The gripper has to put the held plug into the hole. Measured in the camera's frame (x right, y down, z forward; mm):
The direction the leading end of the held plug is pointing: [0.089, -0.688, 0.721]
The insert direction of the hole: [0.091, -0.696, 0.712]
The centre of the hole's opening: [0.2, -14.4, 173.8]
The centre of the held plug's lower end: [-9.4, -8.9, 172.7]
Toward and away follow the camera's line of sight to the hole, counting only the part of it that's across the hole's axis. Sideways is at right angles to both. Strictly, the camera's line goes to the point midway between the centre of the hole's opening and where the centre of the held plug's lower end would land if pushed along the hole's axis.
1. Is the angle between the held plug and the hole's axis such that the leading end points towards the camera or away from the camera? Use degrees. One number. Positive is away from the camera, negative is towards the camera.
1
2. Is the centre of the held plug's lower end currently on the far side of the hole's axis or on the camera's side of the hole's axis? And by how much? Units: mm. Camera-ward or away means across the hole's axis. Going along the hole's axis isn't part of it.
4 mm to the far side
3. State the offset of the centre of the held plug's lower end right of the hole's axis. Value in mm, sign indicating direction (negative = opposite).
-9
